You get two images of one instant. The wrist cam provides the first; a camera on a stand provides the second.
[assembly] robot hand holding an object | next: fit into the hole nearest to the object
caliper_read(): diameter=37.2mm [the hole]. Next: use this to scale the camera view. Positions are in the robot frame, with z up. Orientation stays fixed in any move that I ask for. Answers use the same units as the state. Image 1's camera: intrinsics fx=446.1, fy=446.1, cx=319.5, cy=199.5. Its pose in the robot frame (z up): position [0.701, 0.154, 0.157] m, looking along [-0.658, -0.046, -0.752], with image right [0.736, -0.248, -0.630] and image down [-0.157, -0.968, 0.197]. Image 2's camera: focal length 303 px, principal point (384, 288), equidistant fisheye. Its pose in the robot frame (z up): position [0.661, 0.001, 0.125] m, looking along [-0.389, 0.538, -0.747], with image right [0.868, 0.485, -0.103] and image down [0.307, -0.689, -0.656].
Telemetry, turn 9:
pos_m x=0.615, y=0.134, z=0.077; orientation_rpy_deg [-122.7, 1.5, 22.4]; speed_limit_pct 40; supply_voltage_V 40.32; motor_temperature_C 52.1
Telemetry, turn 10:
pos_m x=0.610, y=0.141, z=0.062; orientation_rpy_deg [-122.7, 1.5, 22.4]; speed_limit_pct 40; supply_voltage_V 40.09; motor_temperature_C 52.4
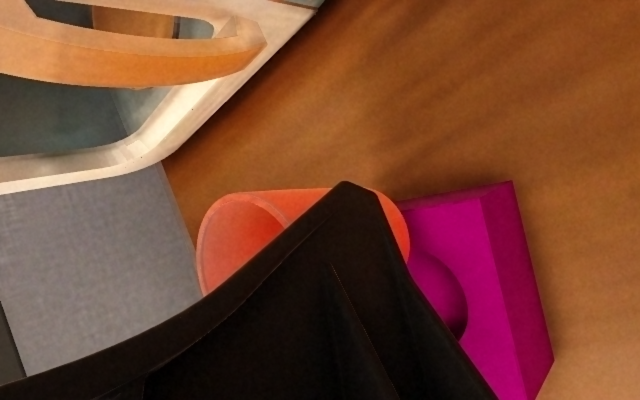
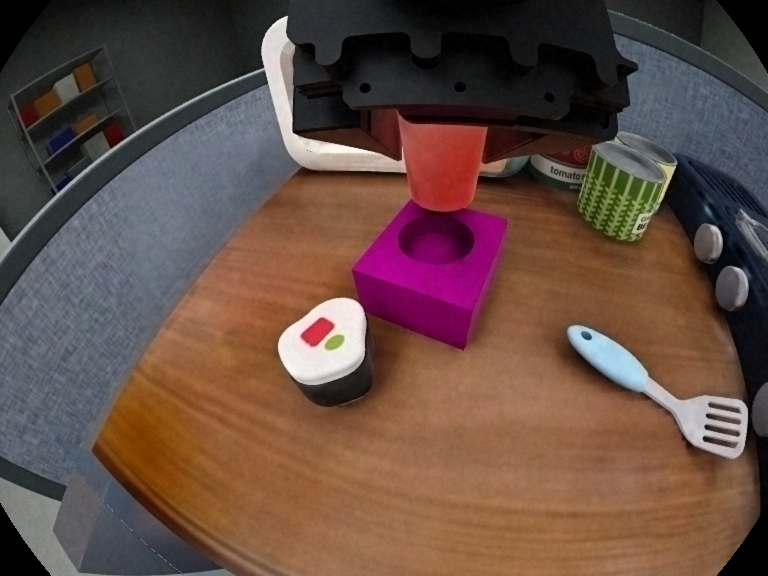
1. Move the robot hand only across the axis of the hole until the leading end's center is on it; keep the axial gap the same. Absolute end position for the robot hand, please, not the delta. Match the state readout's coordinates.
x=0.617, y=0.116, z=0.062

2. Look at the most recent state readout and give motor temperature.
52.4 C

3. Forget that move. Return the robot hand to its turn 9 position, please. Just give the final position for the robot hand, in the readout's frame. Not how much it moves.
x=0.615, y=0.134, z=0.077

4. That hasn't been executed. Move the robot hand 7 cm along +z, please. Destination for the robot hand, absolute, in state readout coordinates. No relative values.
x=0.610, y=0.141, z=0.132
